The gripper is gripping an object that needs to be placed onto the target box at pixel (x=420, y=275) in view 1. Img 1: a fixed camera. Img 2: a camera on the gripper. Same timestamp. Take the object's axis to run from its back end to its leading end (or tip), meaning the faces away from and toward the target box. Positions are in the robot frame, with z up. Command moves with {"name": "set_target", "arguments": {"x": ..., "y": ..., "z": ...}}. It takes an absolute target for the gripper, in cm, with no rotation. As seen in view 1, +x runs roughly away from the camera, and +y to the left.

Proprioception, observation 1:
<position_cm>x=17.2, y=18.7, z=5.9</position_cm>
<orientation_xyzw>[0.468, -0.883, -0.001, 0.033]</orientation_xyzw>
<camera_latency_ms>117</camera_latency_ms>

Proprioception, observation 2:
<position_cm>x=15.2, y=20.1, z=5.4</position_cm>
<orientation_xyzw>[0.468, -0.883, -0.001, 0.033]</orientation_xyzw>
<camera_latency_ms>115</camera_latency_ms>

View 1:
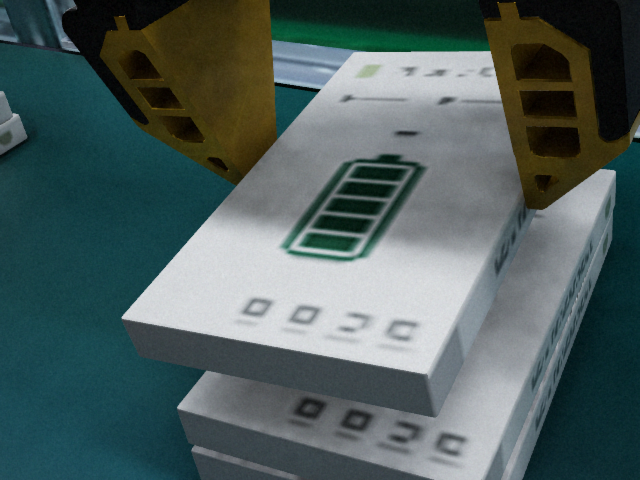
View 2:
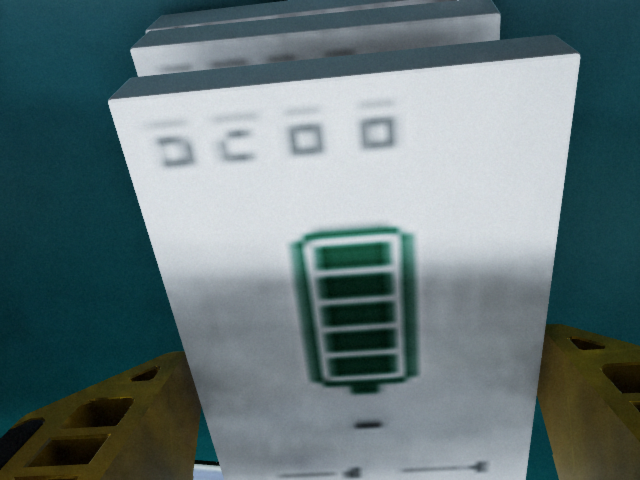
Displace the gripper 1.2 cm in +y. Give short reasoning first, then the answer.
Now at x=15.2, y=20.1, z=5.4
Move by x=0.0, y=1.2, z=0.0
x: 15.2 + 0.0 = 15.2
y: 20.1 + 1.2 = 21.3
z: 5.4 + 0.0 = 5.4
=> {"name": "set_target", "arguments": {"x": 15.2, "y": 21.3, "z": 5.4}}
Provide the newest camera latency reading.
115 ms
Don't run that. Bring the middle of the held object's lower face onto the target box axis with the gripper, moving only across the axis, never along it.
{"name": "set_target", "arguments": {"x": 14.8, "y": 19.5, "z": 5.4}}
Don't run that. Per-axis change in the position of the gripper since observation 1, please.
x=-2.0, y=1.4, z=-0.5
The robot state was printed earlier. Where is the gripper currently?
x=15.2, y=20.1, z=5.4
